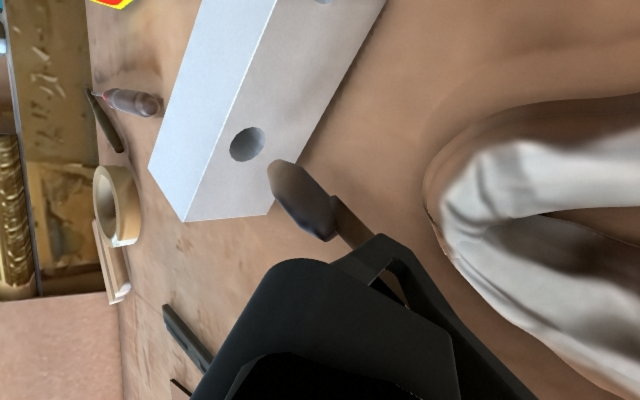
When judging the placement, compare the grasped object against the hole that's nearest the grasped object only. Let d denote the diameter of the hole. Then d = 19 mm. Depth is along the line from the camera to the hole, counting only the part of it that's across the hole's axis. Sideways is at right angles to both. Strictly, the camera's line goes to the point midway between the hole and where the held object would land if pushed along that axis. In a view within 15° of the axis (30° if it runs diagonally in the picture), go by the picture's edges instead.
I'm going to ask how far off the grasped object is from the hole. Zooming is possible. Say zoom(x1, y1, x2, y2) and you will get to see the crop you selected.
zoom(200, 110, 370, 280)
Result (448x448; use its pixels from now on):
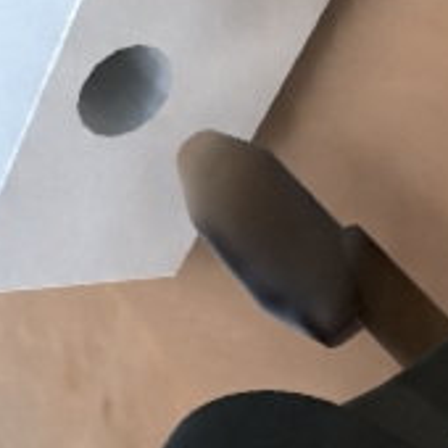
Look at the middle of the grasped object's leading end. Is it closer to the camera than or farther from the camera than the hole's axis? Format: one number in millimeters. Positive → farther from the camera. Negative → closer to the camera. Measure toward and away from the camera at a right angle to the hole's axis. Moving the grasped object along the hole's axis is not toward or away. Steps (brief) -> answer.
Leading end at (197, 150), hole at (126, 92)
Gap along the axis ≈ 17.4 mm
Pushed straight in, it lands at (143, 93)
Its miss has a component of 12.1 px farther from the camera
Scale that way ≈ 3.96 px/mm
Offset = 12.1 / 3.96 = 3.1 mm
Answer: 3.1
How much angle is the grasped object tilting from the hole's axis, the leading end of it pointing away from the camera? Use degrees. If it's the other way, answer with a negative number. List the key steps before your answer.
If it were straight, the grasped object would be seen about 53° from end-on
It's seen about 55° from end-on
Its tail end leans 55 - 53 = 2° farther from the camera, so its leading end points closer to the camera
Answer: -2
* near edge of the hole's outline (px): (98, 62)
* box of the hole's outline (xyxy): [77, 44, 172, 136]
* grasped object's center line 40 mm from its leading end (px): (350, 315)
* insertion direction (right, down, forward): [-0.63, -0.64, 0.45]
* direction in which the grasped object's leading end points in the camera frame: [-0.63, -0.66, 0.42]
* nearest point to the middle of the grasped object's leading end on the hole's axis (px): (181, 150)
